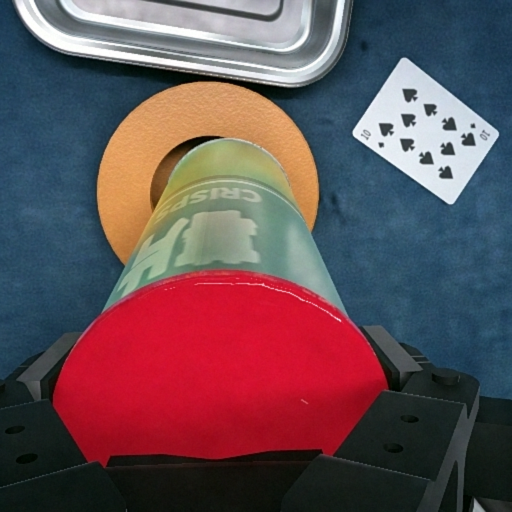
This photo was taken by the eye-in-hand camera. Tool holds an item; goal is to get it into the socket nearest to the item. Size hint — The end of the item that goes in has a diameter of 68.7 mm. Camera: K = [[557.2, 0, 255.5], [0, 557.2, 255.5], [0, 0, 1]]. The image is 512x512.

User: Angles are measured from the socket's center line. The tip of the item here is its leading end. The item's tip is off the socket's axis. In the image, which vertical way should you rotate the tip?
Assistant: Down
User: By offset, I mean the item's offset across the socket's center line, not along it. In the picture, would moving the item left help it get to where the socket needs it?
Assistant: Yes
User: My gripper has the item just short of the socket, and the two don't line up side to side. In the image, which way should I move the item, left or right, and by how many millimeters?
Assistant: Left, 7.9 mm
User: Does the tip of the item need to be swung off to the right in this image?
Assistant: No.
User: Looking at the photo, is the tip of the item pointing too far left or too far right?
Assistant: It's pointing too far right.
